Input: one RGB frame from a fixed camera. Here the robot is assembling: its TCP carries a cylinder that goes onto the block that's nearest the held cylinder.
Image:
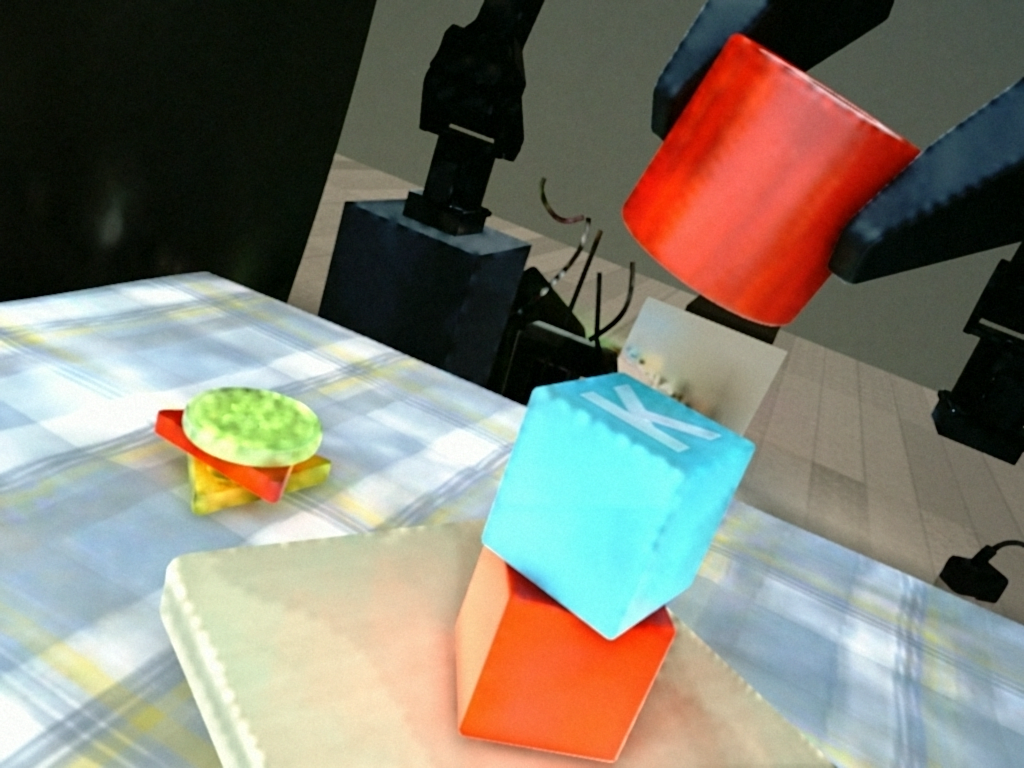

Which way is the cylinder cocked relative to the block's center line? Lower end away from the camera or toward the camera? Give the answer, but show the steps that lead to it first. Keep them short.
If it were straight, the cylinder would be seen about 82° from end-on
It's seen about 75° from end-on
Its back end leans 82 - 75 = 7° toward the camera, so its lower end points away from the camera
So: Away

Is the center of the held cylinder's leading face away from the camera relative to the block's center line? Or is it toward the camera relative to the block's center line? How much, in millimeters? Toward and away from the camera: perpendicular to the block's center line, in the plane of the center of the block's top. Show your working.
Lower end at (705, 264), block at (649, 416)
Gap along the axis ≈ 26.9 mm
Pushed straight on, it lands at (642, 419)
Its miss has a component of 6.0 px toward the camera
Scale that way ≈ 2.01 px/mm
Offset = 6.0 / 2.01 = 3.0 mm
So: 3.0 mm toward

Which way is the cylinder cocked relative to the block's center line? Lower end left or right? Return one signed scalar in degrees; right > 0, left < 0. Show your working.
Lower end at (705, 264)
20 mm back along its center line: (790, 147)
If it were straight, that would be at (759, 131)
The difference has a component of 34.0 px right
At about 7.25 px/mm, that's 34.0 / 7.25 = 4.7 mm
Its back end leans asin(4.7 / 20) = 14° that way, so its lower end points left
So: -14

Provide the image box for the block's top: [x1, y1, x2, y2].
[530, 369, 760, 477]

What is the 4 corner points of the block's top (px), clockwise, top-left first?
(530, 385), (622, 369), (760, 444), (684, 477)

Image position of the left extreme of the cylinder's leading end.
(621, 208)

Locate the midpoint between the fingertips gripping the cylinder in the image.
(754, 196)

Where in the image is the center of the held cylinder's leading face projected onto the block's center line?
(711, 263)

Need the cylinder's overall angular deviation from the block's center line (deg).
15
